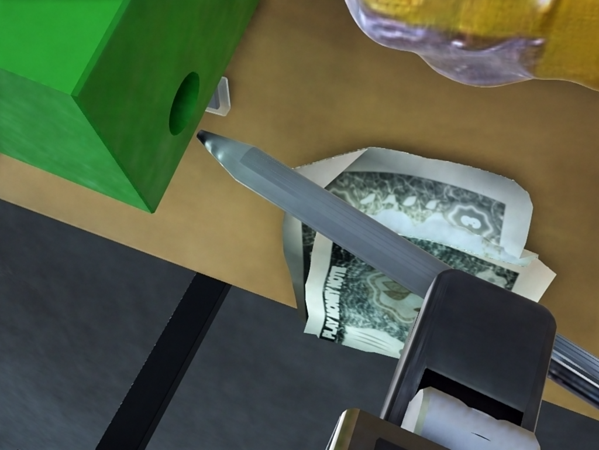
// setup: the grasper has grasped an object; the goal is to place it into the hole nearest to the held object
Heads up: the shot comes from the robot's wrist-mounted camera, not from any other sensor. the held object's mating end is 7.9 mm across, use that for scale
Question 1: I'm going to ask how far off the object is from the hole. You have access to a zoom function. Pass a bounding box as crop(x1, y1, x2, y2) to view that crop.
crop(100, 10, 340, 250)
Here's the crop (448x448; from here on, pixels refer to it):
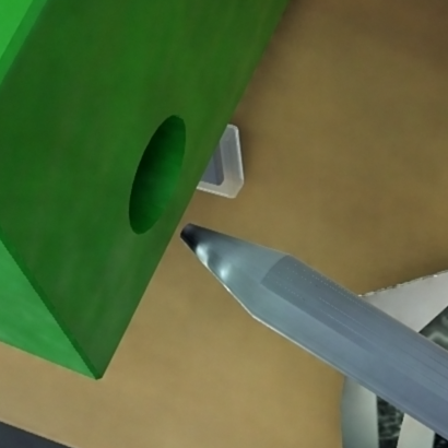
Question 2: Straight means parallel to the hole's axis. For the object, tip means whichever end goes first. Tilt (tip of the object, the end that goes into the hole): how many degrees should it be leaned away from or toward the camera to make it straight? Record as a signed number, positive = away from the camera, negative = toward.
-9°
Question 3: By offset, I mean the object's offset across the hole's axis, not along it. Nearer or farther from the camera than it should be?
nearer
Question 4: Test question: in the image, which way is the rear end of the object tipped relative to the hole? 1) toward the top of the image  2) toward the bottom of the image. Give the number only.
2
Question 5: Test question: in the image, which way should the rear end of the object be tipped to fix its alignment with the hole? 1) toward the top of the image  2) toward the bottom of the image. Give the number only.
1
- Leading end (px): [185, 231]
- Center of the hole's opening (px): [158, 175]
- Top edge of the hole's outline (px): [179, 115]
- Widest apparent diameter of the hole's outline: 127 px
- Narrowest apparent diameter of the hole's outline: 42 px
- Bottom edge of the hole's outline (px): [136, 235]
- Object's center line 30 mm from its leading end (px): [415, 372]
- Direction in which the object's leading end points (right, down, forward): [-0.82, -0.52, 0.25]
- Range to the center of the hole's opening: 15.0 cm
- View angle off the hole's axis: 71°
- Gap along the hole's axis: 5.4 mm
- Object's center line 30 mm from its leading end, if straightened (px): [443, 330]
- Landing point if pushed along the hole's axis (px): [140, 214]
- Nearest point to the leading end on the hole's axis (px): [203, 192]
